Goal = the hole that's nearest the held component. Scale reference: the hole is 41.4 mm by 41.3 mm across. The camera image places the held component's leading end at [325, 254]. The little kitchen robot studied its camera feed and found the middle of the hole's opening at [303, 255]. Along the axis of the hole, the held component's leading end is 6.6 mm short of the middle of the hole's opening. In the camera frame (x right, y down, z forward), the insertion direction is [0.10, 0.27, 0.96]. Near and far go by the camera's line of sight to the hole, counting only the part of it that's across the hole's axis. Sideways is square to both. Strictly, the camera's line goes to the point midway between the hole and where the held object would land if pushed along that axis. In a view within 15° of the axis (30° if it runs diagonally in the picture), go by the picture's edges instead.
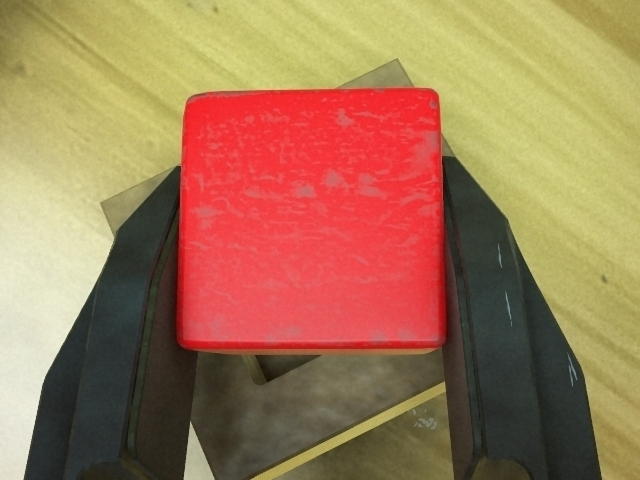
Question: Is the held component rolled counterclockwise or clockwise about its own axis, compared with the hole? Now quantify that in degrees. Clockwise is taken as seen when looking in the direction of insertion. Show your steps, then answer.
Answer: Across its leading end, its midline runs from [226, 255] to [425, 253]
Matched to the hole, that would run from [236, 299] to [413, 210]
So it's rolled about 26° clockwise
=> Clockwise, 26°

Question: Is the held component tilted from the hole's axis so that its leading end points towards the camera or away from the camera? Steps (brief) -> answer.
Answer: If it were straight, the held component would be seen about 16° from end-on
It's seen about 9° from end-on
Its rear end leans 16 - 9 = 7° towards the camera, so its leading end points away from the camera
=> Away

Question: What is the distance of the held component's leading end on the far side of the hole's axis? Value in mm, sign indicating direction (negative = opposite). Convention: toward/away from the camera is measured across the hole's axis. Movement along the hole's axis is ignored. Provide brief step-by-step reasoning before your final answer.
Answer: Leading end at [325, 254], hole at [303, 255]
Gap along the axis ≈ 6.6 mm
Pushed straight in, it lands at [328, 262]
Its miss has a component of 15.5 px towards the camera
Scale that way ≈ 4.56 px/mm
Offset = 15.5 / 4.56 = 3.4 mm
=> -3.4

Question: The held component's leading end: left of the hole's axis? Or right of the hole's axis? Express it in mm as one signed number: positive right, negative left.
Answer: 4.2

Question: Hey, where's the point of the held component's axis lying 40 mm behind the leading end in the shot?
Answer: [309, 213]

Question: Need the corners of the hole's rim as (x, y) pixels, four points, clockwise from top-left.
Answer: [178, 216], [347, 133], [437, 297], [256, 388]

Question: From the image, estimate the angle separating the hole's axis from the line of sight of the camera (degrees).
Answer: 16°

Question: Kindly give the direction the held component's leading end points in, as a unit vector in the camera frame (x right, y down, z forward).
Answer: [0.07, 0.17, 0.98]

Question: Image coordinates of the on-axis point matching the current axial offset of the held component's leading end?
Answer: [300, 247]

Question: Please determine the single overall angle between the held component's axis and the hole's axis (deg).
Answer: 6°
